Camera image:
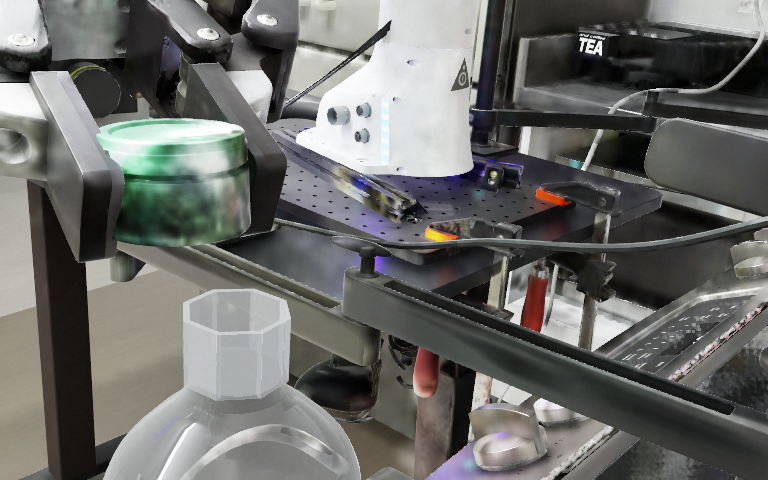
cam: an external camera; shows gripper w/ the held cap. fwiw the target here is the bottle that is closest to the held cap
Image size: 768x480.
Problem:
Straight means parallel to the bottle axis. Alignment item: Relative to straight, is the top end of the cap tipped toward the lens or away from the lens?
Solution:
The top end is tipped 3.9° away from the lens.

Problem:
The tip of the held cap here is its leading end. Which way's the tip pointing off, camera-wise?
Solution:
Toward the camera.

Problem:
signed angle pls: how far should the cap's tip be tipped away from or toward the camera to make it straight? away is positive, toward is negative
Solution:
+3.9°

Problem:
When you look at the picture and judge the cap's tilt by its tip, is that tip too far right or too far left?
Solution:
The tip is too far right.

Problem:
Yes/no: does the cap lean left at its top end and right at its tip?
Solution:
yes

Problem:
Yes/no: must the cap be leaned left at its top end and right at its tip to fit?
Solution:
no

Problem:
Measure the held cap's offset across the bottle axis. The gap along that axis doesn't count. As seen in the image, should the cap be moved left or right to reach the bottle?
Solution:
Right

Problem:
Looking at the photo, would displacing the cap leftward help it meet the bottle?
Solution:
No

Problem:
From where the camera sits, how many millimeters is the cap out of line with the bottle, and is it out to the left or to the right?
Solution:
13 mm, to the left

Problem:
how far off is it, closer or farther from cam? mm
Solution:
closer, 6 mm

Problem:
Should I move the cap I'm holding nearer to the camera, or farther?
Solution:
I should move it farther.

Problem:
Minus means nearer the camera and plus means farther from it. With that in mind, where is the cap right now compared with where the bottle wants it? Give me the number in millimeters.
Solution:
-6 mm
